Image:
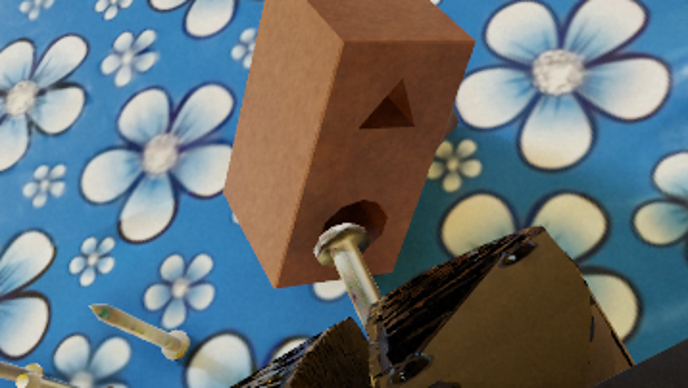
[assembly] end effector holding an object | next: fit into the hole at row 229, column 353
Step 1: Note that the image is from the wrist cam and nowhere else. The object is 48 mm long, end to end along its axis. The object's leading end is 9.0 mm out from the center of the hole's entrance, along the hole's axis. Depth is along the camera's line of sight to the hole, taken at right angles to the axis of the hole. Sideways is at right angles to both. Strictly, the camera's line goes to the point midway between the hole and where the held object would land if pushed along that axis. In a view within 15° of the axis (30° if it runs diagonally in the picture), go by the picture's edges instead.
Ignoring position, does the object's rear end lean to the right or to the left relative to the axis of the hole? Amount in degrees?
left, 7°
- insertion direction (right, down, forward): [-0.40, -0.55, 0.73]
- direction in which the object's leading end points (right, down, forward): [-0.34, -0.68, 0.65]
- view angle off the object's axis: 57°
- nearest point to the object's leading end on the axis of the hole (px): [372, 256]
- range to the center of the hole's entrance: 19.0 cm
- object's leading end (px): [337, 235]
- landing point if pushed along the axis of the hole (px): [319, 207]
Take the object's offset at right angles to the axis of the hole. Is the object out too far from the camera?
No
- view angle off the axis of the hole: 50°
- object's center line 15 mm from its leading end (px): [365, 296]
